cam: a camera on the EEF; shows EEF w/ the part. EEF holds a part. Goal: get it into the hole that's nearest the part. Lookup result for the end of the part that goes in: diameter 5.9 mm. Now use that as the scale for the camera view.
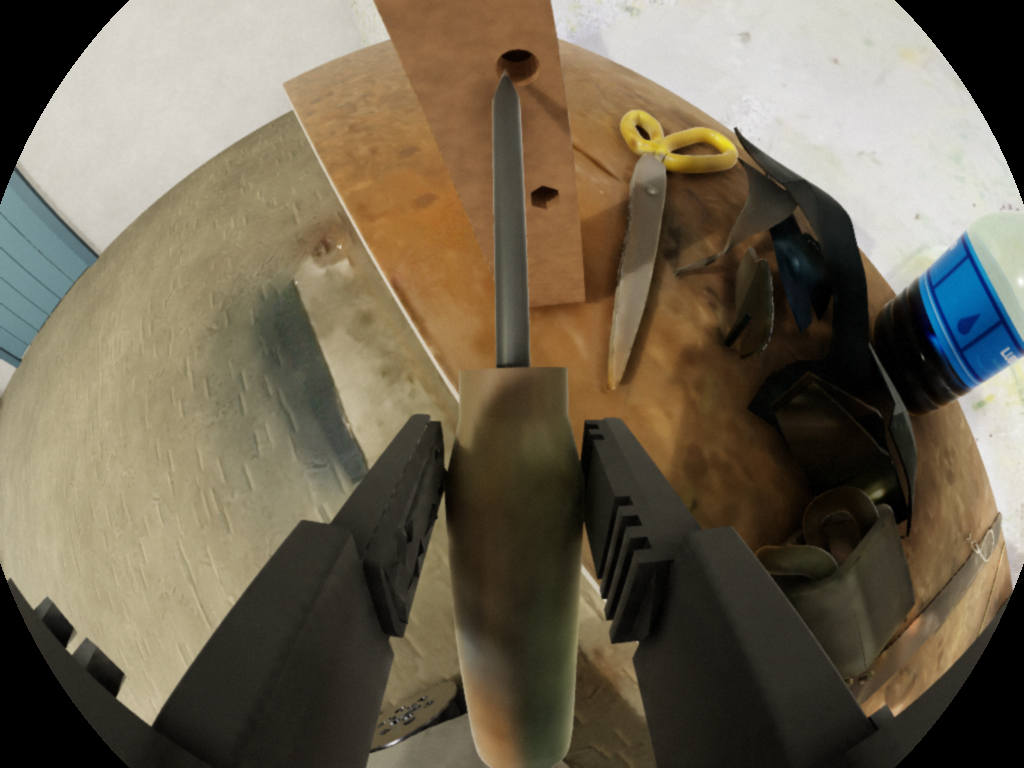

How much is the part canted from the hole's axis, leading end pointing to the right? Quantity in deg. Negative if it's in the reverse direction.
0
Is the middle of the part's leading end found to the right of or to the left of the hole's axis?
left
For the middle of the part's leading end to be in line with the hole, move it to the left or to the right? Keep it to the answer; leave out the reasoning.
right
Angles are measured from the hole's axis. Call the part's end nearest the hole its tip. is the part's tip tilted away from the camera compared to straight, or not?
no
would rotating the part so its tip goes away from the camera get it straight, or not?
yes
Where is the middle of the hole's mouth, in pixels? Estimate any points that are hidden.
[517, 68]
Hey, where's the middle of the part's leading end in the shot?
[505, 67]
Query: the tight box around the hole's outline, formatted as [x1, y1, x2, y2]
[495, 49, 540, 86]
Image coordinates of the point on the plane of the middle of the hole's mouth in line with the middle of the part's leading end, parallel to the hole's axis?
[505, 66]
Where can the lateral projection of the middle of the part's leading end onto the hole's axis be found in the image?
[517, 68]
